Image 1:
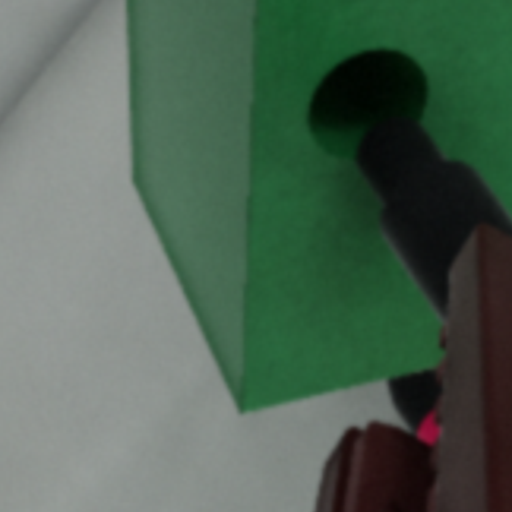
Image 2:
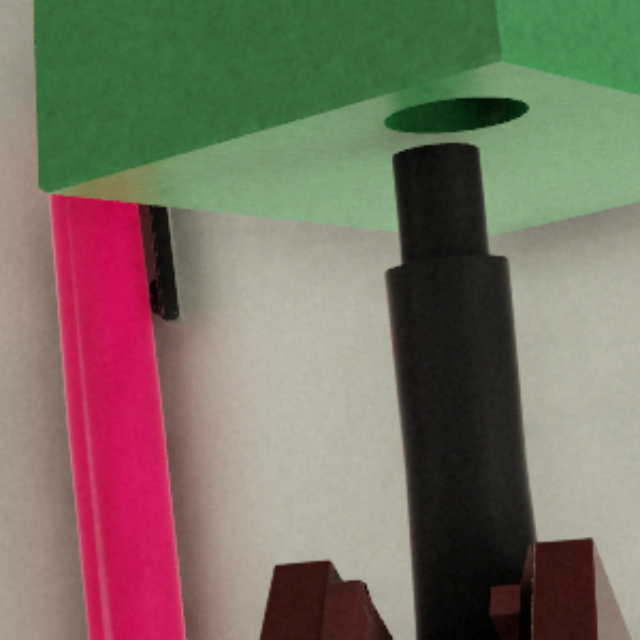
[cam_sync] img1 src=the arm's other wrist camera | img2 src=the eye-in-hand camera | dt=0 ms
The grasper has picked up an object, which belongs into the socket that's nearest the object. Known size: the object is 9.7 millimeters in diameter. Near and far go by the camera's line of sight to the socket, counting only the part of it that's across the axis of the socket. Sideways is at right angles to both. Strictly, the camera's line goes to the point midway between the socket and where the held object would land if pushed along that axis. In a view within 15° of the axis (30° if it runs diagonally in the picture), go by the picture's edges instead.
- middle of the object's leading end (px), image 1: (391, 149)
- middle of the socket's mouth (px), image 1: (369, 105)
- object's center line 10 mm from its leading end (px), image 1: (438, 215)
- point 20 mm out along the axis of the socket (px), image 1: (468, 242)
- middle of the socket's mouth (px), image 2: (456, 115)
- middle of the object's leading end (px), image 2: (435, 153)
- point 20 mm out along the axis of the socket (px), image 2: (483, 377)
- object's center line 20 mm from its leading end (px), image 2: (461, 411)
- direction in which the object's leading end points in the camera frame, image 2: [-0.12, -0.94, 0.32]
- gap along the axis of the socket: 2 mm
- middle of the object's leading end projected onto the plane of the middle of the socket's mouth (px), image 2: (433, 128)
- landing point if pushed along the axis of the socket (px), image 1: (382, 137)

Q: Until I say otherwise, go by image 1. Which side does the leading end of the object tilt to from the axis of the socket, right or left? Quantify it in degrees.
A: 0°

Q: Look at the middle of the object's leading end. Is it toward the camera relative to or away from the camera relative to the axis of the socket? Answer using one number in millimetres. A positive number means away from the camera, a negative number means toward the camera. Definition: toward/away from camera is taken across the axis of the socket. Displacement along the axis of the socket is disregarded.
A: 4

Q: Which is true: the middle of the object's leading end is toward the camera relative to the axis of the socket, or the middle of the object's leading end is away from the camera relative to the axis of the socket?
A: away

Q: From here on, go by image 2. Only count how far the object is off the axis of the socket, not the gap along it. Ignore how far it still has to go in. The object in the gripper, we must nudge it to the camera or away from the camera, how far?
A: To the camera, 3 mm.

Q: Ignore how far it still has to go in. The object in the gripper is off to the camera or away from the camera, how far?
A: Away from the camera, 3 mm.
